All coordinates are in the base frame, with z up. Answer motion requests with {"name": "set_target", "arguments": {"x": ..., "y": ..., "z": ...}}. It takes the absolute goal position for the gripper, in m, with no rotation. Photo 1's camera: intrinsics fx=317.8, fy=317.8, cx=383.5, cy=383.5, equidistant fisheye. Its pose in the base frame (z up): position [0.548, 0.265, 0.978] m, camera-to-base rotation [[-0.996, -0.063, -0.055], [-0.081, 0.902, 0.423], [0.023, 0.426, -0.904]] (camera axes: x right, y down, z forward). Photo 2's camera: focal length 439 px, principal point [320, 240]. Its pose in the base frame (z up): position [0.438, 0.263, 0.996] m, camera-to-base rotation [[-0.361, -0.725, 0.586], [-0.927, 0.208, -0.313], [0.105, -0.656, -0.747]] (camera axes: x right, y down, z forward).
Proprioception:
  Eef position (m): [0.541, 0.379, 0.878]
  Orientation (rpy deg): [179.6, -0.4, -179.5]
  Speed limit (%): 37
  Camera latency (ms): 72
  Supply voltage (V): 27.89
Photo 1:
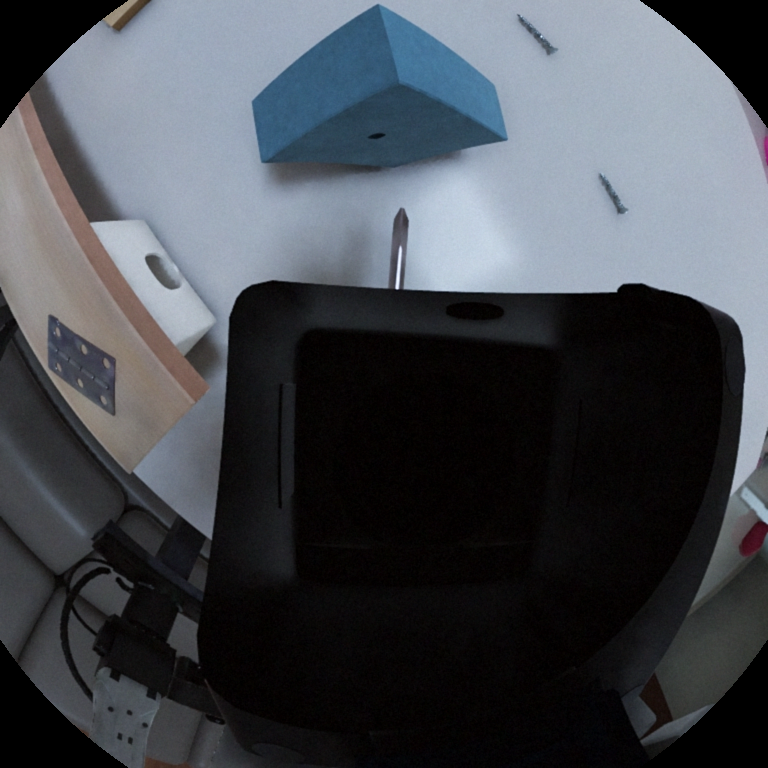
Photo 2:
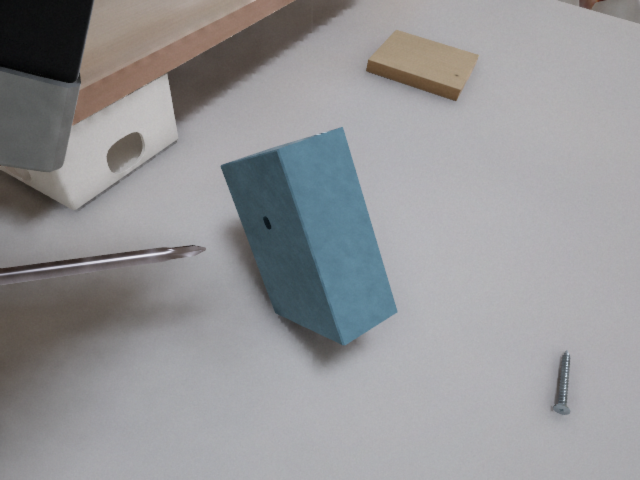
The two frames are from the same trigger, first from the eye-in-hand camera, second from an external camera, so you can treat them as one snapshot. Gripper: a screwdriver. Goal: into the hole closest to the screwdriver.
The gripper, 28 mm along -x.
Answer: {"name": "set_target", "arguments": {"x": 0.513, "y": 0.379, "z": 0.878}}
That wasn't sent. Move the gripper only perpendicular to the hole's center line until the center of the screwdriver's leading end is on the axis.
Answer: {"name": "set_target", "arguments": {"x": 0.544, "y": 0.380, "z": 0.874}}
